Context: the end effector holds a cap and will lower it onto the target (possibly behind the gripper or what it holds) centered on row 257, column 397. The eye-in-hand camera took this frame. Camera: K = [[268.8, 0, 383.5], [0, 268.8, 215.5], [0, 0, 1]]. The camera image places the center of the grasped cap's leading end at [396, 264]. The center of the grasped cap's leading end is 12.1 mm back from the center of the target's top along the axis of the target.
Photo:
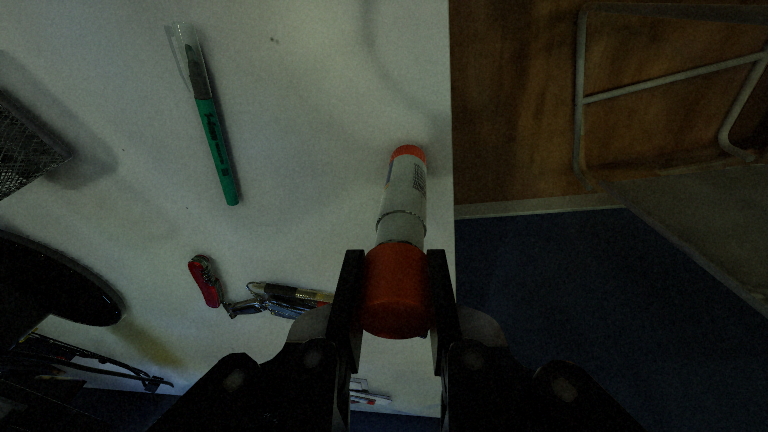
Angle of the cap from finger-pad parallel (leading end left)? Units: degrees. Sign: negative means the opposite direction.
-1

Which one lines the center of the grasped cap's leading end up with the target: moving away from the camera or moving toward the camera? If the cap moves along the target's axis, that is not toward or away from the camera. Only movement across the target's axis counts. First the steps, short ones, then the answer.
Leading end at [396, 264], target at [397, 257]
Gap along the axis ≈ 12.1 mm
Pushed straight on, it lands at [398, 244]
Its miss has a component of 13.3 px toward the camera
Scale that way ≈ 1.51 px/mm
Offset = 13.3 / 1.51 = 8.8 mm
=> Away
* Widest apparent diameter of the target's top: 51 px
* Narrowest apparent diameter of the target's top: 34 px
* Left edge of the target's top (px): [372, 254]
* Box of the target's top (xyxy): [372, 239, 423, 274]
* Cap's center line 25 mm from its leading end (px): [394, 322]
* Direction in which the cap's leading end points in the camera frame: [0.06, -0.65, 0.76]
